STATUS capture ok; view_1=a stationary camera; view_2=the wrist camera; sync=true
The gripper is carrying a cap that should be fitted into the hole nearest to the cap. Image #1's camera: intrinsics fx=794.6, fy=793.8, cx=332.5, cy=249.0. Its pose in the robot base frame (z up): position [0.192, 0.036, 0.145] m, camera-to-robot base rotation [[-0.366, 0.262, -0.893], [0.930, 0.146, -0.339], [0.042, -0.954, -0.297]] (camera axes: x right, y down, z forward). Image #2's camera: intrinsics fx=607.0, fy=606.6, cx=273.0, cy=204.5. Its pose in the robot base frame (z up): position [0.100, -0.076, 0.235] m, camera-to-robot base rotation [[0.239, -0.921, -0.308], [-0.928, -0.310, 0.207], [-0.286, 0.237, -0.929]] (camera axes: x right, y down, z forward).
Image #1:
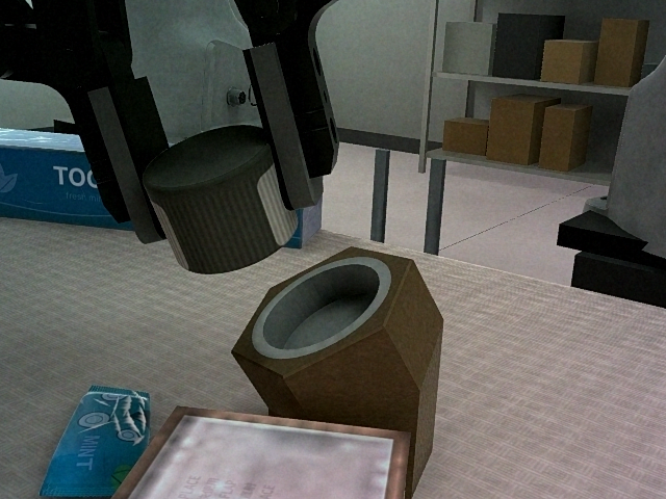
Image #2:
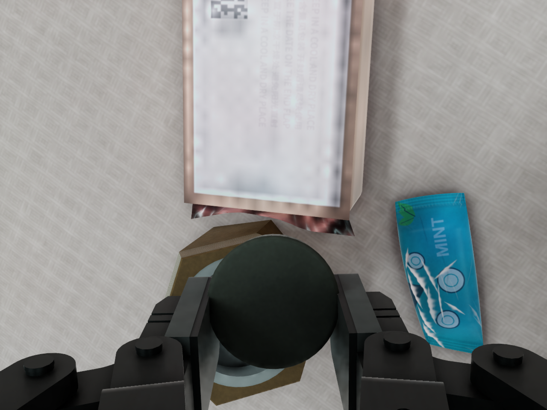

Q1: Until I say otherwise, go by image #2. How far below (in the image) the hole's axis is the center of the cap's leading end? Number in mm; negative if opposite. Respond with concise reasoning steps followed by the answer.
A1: Leading end at [274, 291], hole at [242, 321]
Gap along the axis ≈ 33.6 mm
Pushed straight in, it lands at [254, 275]
Its miss has a component of 45.3 px up in the image
Scale that way ≈ 3.12 px/mm
Offset = 45.3 / 3.12 = 14.5 mm
Final answer: -14.5
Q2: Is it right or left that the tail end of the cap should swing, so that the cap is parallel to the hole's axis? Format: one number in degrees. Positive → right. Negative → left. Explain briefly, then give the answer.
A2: Leading end at [274, 291]
20 mm back along its center line: [273, 301]
If it were straight, that would be at [290, 304]
The difference has a component of 16.5 px left
At about 4.2 px/mm, that's 16.5 / 4.2 = 3.9 mm
Its tail end leans asin(3.9 / 20) = 11° that way, so its leading end points right
Final answer: 11
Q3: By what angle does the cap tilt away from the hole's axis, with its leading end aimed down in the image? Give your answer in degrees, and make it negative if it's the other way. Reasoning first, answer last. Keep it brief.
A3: Leading end at [274, 291]
20 mm back along its center line: [273, 301]
If it were straight, that would be at [290, 304]
The difference has a component of 3.6 px up in the image
At about 4.27 px/mm, that's 3.6 / 4.27 = 0.8 mm
Its tail end leans asin(0.8 / 20) = 2° that way, so its leading end points down in the image
Final answer: 2
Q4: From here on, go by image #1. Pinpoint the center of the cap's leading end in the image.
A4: [238, 238]
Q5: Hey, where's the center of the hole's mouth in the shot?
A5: [320, 304]
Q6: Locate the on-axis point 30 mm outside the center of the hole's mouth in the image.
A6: [267, 216]
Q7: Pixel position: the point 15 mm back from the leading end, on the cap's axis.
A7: [217, 184]
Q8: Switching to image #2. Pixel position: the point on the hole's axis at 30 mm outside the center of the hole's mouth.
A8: [257, 343]
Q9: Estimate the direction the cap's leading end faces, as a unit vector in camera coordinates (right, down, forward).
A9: [0.01, 0.03, 1.00]
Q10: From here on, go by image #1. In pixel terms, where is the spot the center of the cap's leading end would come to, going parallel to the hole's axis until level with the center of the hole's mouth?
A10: [302, 341]
